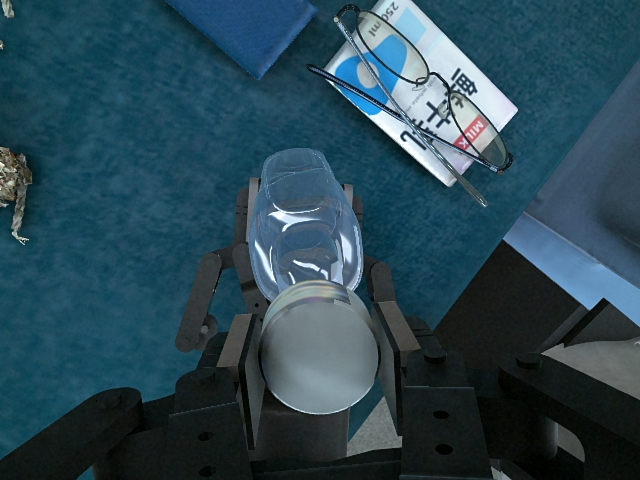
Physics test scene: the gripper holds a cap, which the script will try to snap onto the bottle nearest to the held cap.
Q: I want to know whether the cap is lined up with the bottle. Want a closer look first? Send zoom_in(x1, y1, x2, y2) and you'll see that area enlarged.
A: zoom_in(170, 180, 420, 430)
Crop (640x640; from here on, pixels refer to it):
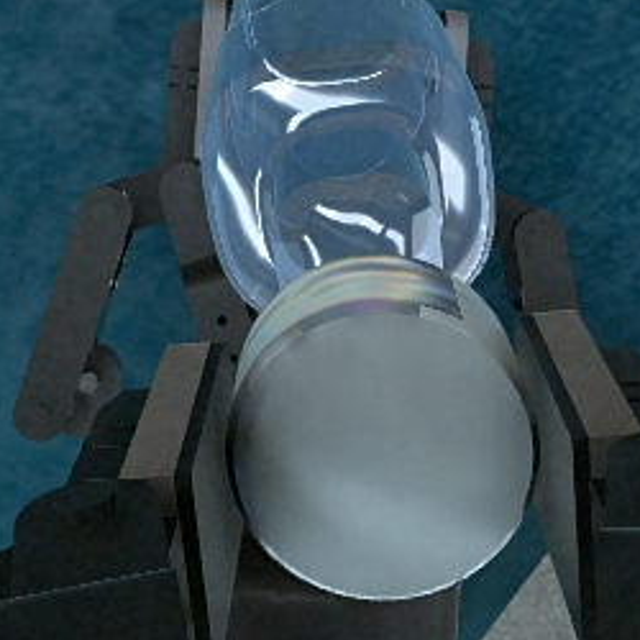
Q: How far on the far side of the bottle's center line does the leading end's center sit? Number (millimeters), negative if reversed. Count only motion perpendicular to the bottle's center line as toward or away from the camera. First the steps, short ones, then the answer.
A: Leading end at [378, 391], bottle at [358, 255]
Gap along the axis ≈ 44.4 mm
Pushed straight on, it lands at [359, 245]
Its miss has a component of 10.6 px closer to the camera
Scale that way ≈ 6.11 px/mm
Offset = 10.6 / 6.11 = 1.7 mm
Answer: -1.7
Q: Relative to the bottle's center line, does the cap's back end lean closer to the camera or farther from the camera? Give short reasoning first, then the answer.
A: Leading end at [378, 391]
10 mm back along its center line: [381, 426]
If it were straight, that would be at [383, 436]
The difference has a component of 9.0 px closer to the camera
At about 7.81 px/mm, that's 9.0 / 7.81 = 1.2 mm
Its back end leans asin(1.2 / 10) = 7° that way, so its leading end points farther from the camera
Answer: Closer
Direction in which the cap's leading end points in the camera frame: [-0.04, -0.22, 0.97]
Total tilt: 7 degrees
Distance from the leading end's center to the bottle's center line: 1.8 mm
